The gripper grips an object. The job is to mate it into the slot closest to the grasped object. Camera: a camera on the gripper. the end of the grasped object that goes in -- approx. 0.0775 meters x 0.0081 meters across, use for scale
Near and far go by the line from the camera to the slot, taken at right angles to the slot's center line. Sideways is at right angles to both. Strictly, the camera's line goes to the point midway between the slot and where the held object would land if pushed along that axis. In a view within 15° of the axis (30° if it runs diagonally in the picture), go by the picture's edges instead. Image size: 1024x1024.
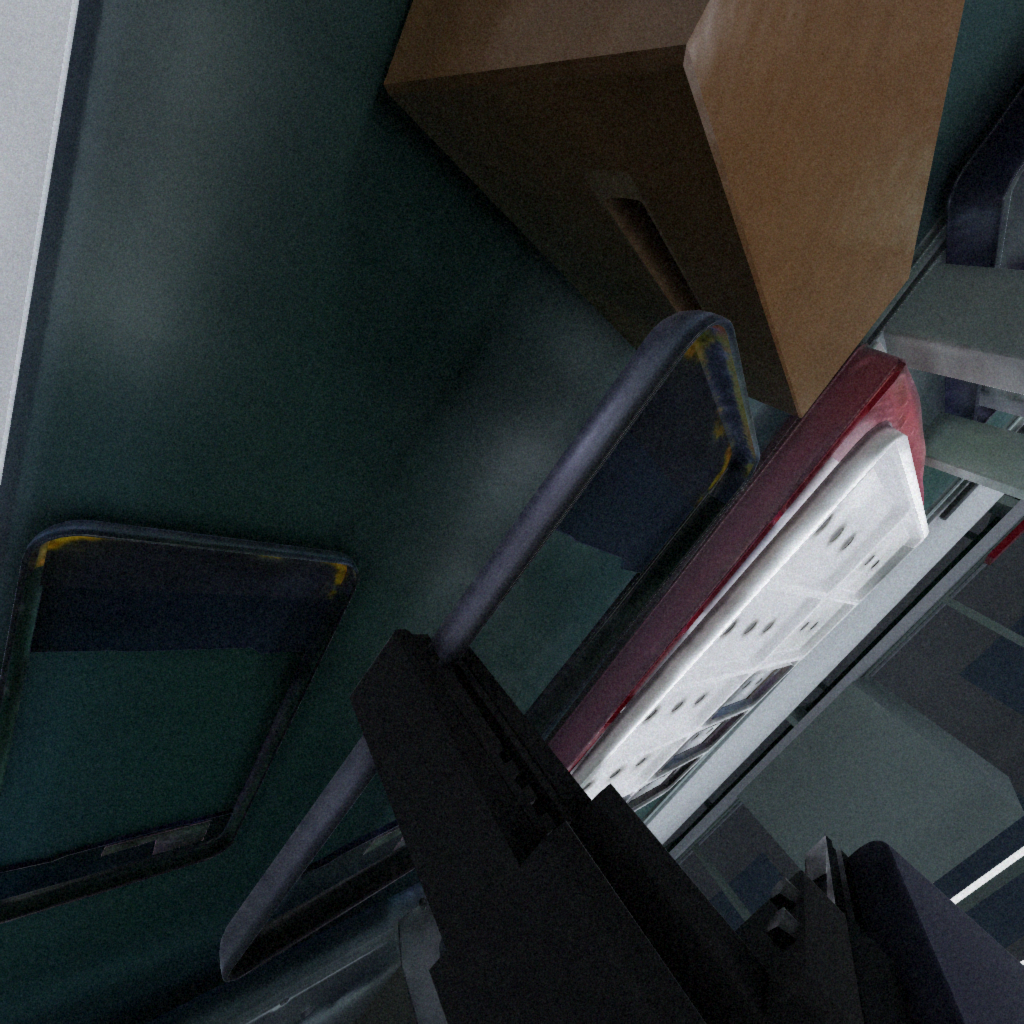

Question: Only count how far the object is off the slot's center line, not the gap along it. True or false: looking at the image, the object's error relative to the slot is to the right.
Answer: True

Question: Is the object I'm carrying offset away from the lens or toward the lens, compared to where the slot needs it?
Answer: It's offset toward the lens.

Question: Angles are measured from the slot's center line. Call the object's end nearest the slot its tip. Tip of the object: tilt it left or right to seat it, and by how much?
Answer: Left by 3°

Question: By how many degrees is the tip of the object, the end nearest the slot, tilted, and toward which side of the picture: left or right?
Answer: 3° to the right

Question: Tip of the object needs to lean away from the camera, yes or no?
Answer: No
